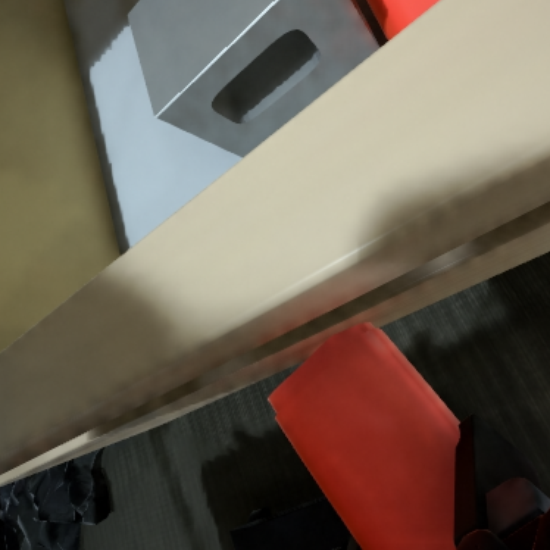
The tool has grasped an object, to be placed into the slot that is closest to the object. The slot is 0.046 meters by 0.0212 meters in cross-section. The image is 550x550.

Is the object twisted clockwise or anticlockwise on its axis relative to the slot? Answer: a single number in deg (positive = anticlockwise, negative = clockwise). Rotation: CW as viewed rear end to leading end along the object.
-8
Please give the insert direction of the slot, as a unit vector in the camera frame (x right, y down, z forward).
[-0.35, -0.90, 0.26]
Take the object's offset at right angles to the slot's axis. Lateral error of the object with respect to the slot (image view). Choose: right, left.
Left
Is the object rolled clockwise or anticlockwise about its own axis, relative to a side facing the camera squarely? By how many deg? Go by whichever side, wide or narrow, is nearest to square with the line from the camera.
23° anticlockwise
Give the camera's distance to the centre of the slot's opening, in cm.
15.1 cm
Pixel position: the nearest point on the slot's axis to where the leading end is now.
(364, 338)
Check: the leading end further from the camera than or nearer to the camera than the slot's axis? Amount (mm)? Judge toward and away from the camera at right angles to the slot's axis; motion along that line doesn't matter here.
13.6 mm further
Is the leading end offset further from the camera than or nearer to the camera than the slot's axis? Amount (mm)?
13.6 mm further
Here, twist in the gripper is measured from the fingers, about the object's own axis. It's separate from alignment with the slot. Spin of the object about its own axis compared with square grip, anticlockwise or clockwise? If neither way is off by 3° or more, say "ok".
clockwise
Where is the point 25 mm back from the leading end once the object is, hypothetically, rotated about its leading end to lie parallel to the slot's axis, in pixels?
(343, 433)
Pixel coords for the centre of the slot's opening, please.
(265, 82)
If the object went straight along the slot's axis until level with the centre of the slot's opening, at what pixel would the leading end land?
(235, 118)
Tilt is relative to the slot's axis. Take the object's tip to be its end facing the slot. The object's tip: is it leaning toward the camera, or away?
away
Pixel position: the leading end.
(317, 357)
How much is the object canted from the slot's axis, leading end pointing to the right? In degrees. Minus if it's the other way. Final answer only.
-18
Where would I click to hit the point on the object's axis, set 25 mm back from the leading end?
(365, 421)
